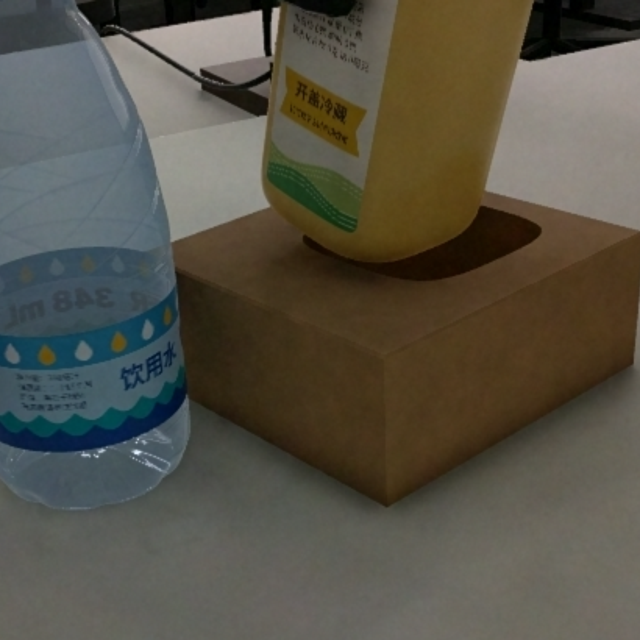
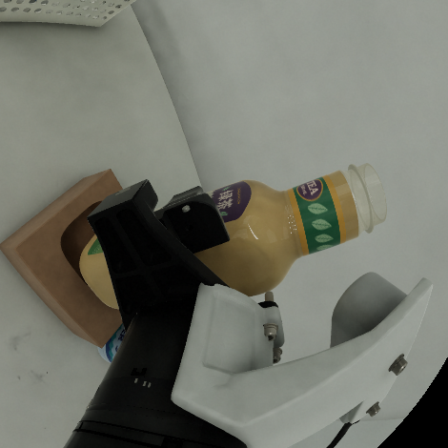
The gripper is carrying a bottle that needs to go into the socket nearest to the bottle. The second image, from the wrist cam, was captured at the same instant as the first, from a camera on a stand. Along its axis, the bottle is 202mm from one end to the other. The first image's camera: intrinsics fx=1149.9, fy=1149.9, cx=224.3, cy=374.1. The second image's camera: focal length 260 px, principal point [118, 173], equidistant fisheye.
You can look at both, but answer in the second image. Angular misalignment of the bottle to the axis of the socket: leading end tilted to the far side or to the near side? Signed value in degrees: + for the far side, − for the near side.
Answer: -9
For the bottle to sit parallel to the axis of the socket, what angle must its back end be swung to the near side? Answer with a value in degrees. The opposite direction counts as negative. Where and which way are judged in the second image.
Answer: +9
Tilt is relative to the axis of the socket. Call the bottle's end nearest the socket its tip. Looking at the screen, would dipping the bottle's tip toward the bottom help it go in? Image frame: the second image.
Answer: No
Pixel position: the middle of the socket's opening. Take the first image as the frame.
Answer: [420, 233]
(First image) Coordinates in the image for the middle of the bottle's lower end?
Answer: [365, 211]
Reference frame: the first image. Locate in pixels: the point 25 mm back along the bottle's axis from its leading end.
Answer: [378, 143]
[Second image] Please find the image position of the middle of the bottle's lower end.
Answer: [108, 266]
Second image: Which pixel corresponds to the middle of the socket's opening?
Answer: [101, 245]
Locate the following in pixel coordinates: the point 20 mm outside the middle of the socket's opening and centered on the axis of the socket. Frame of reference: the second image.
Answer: [115, 245]
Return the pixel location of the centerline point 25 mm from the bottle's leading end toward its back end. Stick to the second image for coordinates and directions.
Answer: [132, 262]
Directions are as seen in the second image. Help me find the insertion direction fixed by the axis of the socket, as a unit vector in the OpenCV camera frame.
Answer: [-0.65, 0.20, 0.74]
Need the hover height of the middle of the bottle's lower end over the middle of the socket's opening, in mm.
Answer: 9.4
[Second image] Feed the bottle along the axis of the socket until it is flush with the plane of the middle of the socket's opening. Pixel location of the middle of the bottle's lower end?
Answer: [101, 265]
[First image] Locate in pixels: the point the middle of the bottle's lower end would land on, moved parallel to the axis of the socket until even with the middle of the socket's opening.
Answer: [366, 237]
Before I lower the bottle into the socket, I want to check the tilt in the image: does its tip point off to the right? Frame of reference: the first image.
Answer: No
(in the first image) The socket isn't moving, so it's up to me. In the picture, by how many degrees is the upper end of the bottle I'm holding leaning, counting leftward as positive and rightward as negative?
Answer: -11°
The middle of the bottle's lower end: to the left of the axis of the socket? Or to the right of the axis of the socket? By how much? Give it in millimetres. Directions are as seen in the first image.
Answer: 17.9 mm left
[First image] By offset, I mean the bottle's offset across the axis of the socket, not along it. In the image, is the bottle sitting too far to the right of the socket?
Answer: No
